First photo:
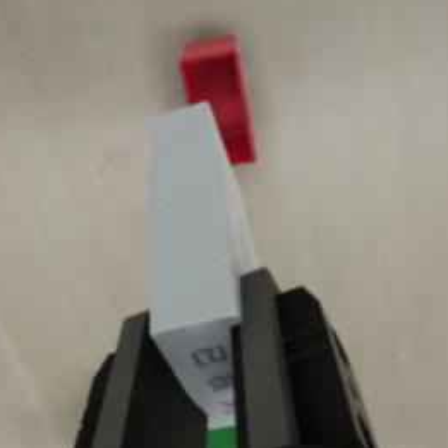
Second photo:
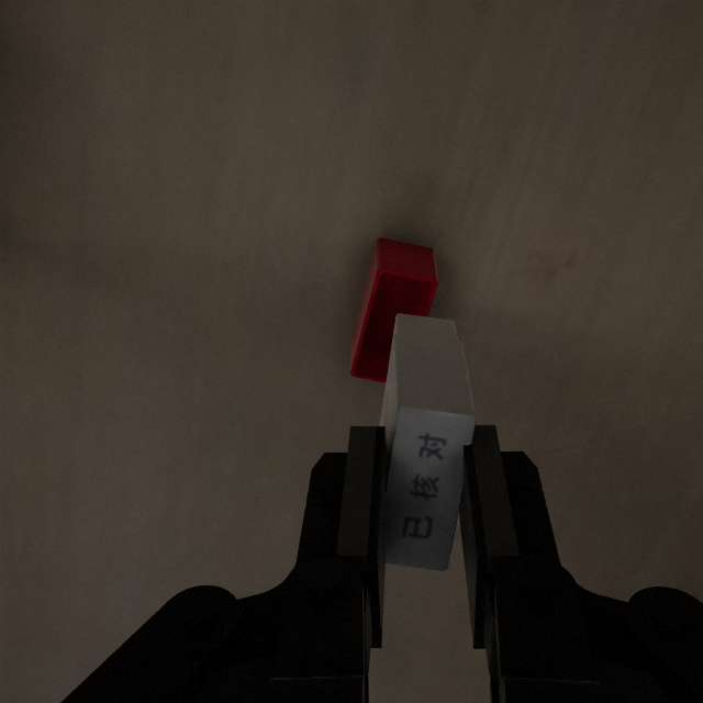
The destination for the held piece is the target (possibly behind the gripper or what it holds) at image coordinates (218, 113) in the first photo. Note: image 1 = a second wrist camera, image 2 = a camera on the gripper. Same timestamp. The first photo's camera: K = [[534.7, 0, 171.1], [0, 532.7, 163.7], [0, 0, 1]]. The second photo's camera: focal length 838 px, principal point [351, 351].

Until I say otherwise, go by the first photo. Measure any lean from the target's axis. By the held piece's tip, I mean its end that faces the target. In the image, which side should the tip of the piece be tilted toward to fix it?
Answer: Right
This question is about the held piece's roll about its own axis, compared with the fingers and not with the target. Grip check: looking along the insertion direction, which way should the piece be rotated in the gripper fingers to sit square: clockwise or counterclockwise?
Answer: Counterclockwise
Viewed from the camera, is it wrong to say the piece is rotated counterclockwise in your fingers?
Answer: Yes
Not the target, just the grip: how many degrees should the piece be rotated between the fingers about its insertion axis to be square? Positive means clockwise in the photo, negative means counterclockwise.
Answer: -9°
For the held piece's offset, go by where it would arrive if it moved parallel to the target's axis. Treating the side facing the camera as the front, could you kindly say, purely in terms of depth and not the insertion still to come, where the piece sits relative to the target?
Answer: Behind it
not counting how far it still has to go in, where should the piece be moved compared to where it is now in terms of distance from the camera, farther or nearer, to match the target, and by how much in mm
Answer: nearer, 3.5 mm
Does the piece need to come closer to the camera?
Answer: Yes.
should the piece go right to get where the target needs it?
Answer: yes
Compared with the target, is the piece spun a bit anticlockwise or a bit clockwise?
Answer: anticlockwise
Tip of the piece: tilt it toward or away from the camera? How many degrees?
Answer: Away, 11°
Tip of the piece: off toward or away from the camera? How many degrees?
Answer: Toward, 11°
